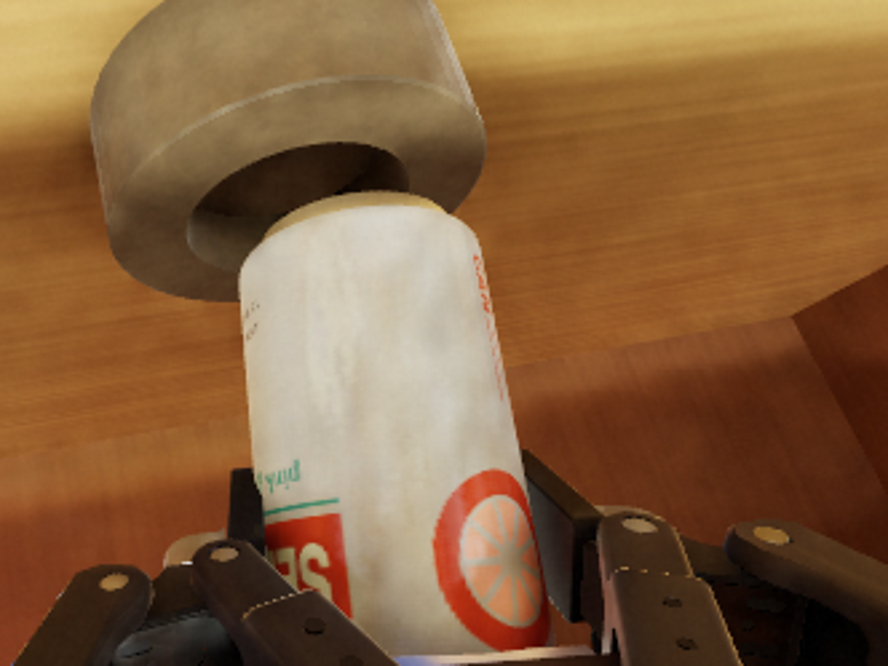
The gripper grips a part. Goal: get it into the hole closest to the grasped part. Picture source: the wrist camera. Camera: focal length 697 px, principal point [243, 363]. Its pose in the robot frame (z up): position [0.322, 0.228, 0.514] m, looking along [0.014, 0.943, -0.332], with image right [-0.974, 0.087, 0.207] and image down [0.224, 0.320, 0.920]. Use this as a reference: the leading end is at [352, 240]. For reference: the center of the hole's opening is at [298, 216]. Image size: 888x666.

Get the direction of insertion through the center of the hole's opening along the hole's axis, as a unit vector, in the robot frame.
[0.00, 0.00, -1.00]
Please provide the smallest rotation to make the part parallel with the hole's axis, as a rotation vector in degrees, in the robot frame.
[1, -8, 0]
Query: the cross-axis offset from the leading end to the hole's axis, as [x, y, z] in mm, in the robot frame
[10.3, 9.8, 0.0]
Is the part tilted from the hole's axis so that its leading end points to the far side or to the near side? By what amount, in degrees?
0°
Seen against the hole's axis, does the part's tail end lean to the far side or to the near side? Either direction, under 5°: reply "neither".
neither
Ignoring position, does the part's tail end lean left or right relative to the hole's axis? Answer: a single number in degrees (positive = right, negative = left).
-8
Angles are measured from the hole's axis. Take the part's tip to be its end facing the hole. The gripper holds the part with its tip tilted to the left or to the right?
The tip is tilted to the right.
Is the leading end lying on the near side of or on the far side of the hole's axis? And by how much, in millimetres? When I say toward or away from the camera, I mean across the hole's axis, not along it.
Near side, 8 mm
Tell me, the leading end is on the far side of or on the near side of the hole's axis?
Near side
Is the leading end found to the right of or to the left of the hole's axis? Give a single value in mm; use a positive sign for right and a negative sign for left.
+12
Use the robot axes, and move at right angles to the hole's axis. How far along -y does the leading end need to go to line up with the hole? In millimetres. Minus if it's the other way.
-10
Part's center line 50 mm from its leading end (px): [378, 437]
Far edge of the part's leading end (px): [360, 277]
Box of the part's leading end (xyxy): [258, 187, 449, 280]
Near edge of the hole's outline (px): [275, 153]
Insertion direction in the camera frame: [-0.21, -0.92, 0.33]
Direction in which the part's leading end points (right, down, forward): [-0.07, -0.95, 0.30]
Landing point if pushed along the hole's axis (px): [336, 187]
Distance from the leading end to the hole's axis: 14 mm
